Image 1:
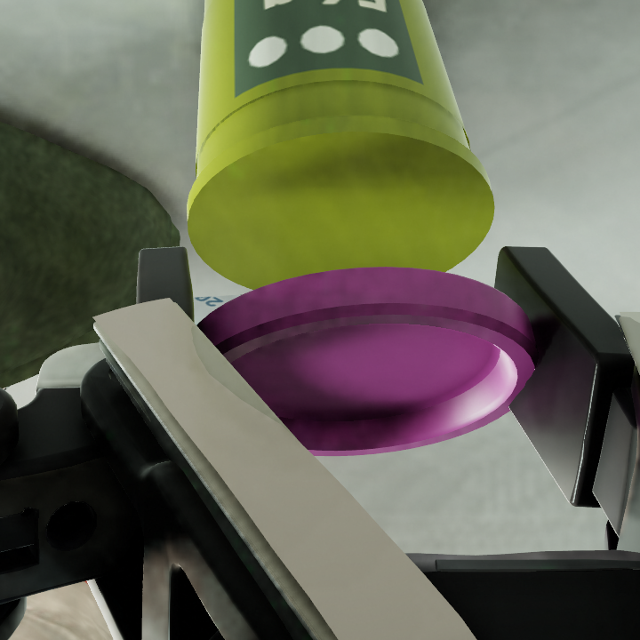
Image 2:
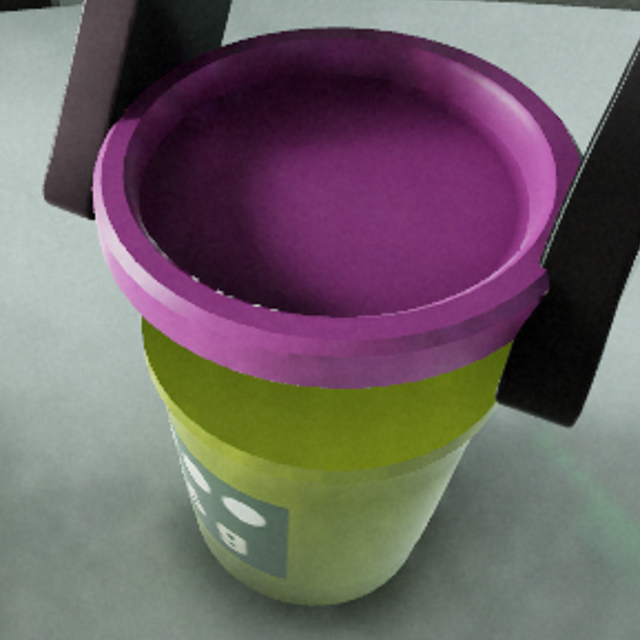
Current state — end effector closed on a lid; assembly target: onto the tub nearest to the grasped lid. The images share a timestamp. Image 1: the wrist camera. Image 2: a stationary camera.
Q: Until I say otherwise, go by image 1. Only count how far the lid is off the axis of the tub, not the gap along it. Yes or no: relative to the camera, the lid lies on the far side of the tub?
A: Yes

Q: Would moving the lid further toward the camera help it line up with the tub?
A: Yes
